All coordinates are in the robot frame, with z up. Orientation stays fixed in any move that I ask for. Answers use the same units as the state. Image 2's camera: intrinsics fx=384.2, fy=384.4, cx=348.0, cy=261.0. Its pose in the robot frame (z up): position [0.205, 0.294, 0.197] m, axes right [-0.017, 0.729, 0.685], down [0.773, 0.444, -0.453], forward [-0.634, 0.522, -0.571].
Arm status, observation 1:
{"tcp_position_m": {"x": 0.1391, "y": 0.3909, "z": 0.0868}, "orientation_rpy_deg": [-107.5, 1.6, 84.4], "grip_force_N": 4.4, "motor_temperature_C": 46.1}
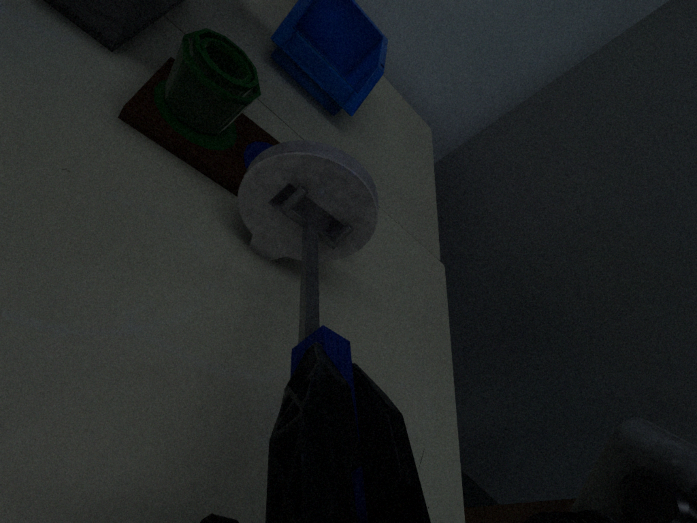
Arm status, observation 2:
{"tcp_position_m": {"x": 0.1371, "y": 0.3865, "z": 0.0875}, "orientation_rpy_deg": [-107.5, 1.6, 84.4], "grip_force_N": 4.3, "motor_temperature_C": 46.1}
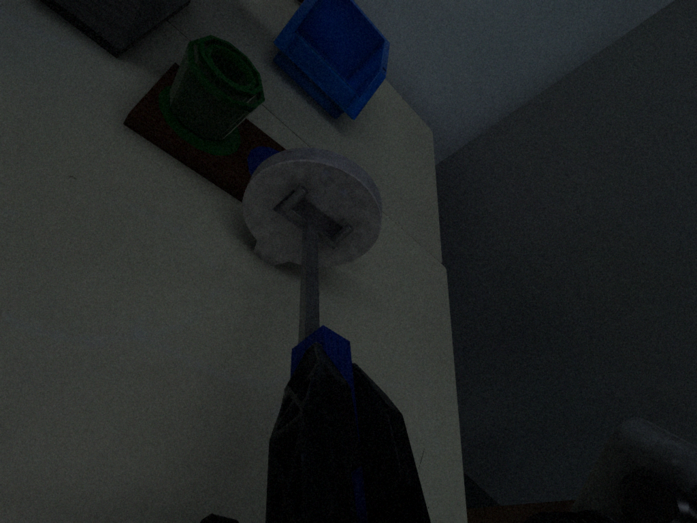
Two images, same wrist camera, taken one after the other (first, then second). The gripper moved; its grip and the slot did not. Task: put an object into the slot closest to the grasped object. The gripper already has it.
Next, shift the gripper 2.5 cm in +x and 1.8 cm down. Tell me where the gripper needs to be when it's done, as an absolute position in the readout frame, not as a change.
{"x": 0.1621, "y": 0.3865, "z": 0.0695}
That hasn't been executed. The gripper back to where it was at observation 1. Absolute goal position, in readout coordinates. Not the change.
{"x": 0.1391, "y": 0.3909, "z": 0.0868}
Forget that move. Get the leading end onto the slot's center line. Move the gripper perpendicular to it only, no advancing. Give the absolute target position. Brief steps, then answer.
Now at {"x": 0.1371, "y": 0.3865, "z": 0.0875}
Move by {"x": 0.0002, "y": 0.0023, "z": -0.0106}
x: 0.1371 + 0.0002 = 0.1373
y: 0.3865 + 0.0023 = 0.3888
z: 0.0875 - 0.0106 = 0.0769
So: {"x": 0.1373, "y": 0.3888, "z": 0.0769}
